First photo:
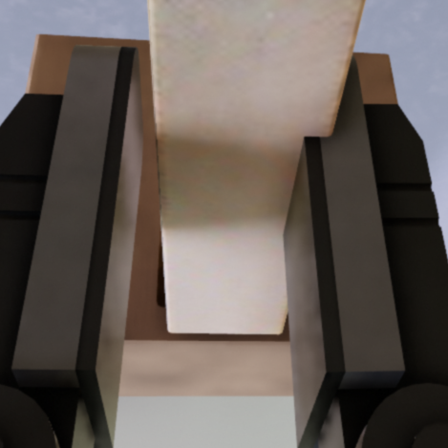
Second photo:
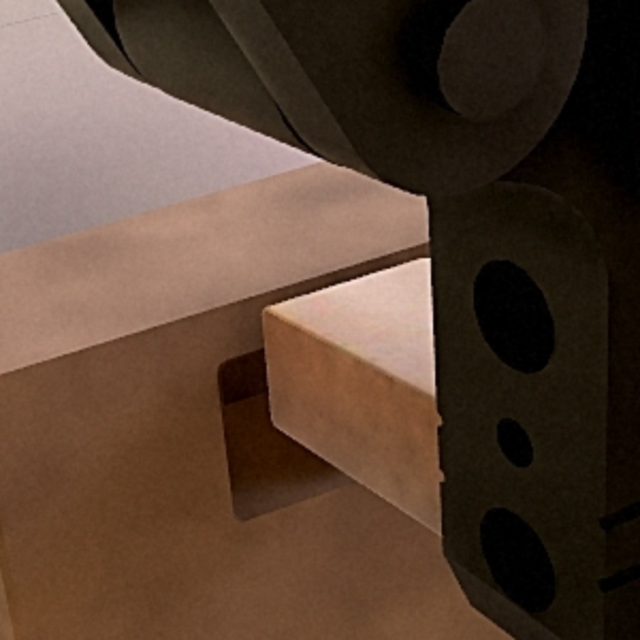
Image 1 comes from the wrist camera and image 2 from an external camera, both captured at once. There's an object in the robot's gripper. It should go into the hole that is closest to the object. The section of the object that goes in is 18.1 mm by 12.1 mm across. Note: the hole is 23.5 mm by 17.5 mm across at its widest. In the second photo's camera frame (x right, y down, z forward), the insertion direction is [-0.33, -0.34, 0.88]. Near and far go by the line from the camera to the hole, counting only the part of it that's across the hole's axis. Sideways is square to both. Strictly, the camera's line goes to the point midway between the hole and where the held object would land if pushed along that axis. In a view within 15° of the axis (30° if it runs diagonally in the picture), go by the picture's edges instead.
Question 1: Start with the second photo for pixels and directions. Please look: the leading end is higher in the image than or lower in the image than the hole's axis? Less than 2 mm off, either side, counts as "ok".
Higher
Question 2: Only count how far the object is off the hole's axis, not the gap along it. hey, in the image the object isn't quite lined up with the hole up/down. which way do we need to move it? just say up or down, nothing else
down
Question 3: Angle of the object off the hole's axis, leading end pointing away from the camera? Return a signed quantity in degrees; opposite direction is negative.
-1
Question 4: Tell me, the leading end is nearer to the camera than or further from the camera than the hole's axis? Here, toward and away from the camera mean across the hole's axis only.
Nearer
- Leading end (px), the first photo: [225, 298]
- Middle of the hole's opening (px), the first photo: [228, 258]
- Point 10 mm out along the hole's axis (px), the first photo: [234, 229]
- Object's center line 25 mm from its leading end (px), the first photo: [233, 225]
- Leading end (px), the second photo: [347, 339]
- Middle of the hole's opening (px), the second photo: [335, 409]
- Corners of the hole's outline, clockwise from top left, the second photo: [215, 363], [436, 292], [444, 451], [234, 524]
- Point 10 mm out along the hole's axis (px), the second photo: [394, 453]
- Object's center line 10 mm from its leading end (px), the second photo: [415, 376]
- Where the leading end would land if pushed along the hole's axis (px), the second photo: [336, 332]
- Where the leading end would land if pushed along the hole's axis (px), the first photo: [224, 303]
